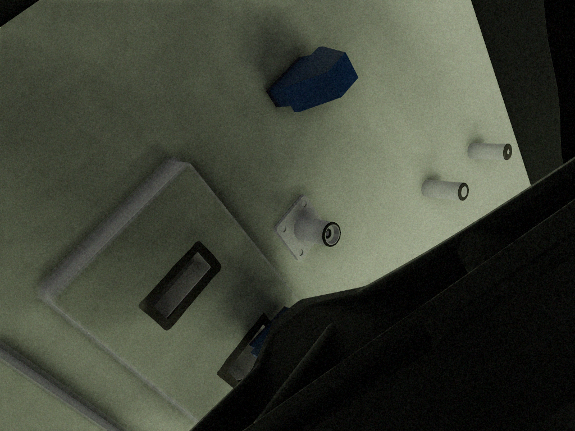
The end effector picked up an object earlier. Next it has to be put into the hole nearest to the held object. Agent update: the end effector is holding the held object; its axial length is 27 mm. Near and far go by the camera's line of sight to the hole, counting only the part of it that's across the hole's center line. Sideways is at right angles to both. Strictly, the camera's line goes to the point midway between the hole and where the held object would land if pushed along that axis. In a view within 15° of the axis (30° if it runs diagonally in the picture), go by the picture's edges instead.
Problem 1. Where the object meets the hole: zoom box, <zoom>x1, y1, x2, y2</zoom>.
<zoom>170, 261, 340, 431</zoom>
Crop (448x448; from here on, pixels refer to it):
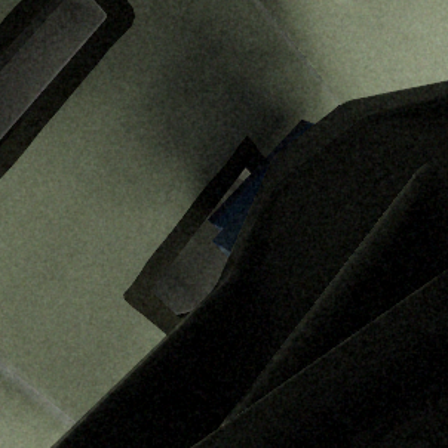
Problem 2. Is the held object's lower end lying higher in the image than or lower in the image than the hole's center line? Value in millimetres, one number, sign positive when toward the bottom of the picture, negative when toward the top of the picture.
-9.1
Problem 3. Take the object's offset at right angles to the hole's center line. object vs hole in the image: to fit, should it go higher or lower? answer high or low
low
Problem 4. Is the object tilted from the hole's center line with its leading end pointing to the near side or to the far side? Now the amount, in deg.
far side, 19 deg
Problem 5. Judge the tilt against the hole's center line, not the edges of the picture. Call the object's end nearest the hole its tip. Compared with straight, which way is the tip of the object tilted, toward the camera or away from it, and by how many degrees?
Away from the camera, 19°
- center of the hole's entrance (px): [221, 249]
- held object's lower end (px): [276, 191]
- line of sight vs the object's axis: 24 deg
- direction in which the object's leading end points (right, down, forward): [-0.39, 0.05, 0.92]
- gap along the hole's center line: 4.5 mm
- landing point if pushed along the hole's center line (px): [254, 180]
